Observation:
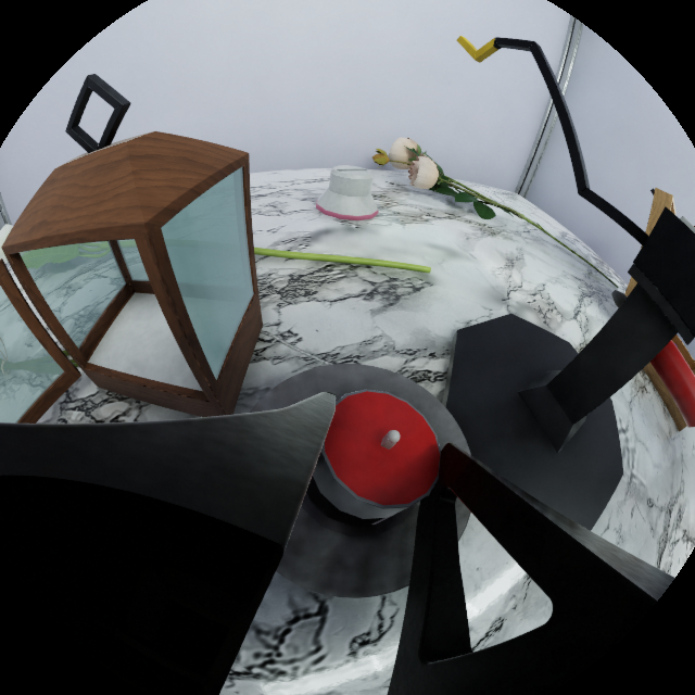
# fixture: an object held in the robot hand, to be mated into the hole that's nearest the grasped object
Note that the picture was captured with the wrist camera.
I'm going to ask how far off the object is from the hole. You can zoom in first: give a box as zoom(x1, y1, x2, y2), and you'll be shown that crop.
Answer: zoom(240, 370, 480, 610)
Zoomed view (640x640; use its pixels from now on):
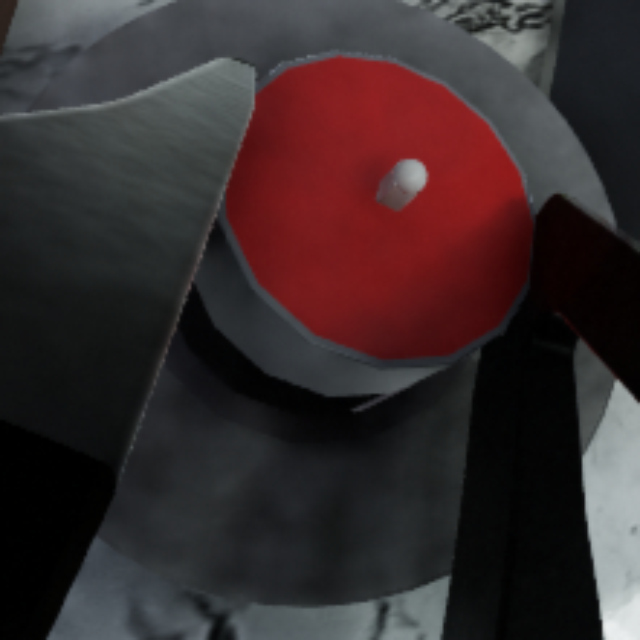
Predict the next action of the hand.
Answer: Tilt the object's rear end 11 degrees left and 7 degrees down in the image, pivoting on its leading end. Move the object 2 mm left and 1 mm down in the image. Then push it straight in.
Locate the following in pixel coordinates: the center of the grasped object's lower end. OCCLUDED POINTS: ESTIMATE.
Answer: [340, 244]
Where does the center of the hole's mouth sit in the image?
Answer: [319, 263]
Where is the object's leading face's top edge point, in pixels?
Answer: [329, 111]
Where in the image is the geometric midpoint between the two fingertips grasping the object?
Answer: [384, 178]
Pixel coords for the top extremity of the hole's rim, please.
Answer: [316, 124]
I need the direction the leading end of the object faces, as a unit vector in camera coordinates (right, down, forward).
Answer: [-0.32, 0.69, 0.65]
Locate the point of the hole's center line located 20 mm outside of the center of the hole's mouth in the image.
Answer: [351, 217]
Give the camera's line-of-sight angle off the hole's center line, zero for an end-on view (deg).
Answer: 17 degrees
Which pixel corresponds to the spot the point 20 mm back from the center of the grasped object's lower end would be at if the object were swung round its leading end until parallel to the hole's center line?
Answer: [380, 189]
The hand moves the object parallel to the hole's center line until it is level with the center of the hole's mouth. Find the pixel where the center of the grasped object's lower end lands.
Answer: [331, 256]
